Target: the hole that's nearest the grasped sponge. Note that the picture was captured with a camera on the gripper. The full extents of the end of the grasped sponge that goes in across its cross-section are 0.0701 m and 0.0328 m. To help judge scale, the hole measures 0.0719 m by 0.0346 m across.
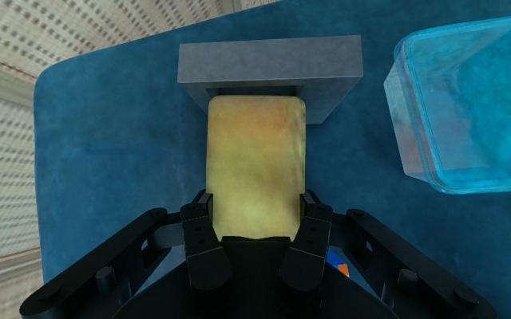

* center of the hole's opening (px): (255, 97)
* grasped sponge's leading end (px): (256, 102)
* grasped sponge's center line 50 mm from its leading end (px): (255, 165)
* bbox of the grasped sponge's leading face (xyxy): [214, 94, 297, 109]
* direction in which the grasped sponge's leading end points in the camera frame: [0.01, -1.00, 0.07]
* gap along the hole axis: 4.4 mm
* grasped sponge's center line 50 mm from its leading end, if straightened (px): (256, 164)
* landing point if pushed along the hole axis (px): (256, 97)
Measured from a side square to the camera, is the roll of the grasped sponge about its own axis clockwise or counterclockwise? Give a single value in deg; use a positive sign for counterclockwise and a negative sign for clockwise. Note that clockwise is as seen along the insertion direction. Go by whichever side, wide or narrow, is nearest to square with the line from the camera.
0
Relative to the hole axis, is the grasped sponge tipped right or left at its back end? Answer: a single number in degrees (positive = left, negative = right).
0
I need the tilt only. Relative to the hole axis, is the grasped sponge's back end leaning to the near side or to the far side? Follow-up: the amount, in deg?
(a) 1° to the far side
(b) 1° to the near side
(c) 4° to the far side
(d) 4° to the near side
c
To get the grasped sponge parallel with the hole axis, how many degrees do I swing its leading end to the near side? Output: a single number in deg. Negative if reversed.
-4
